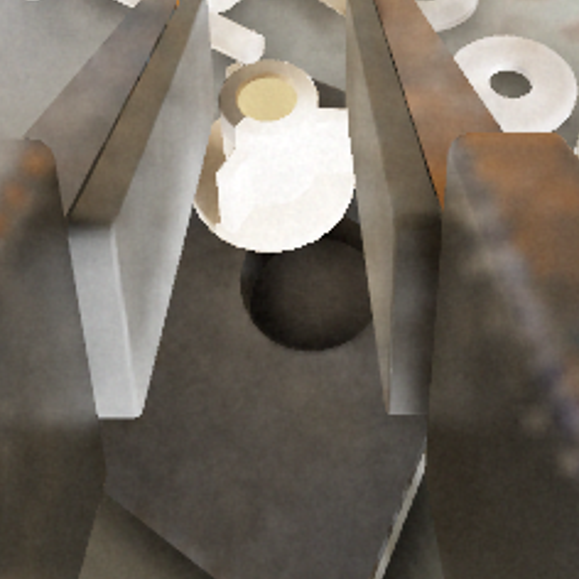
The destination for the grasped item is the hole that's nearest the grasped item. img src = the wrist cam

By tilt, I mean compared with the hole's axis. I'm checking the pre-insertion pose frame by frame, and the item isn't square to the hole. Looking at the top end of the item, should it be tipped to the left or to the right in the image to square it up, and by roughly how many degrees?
To the left, about 6°
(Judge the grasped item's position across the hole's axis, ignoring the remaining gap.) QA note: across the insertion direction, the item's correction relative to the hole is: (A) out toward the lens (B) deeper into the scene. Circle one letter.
A
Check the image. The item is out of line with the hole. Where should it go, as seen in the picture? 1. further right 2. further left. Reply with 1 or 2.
1
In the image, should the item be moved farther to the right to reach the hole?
Yes
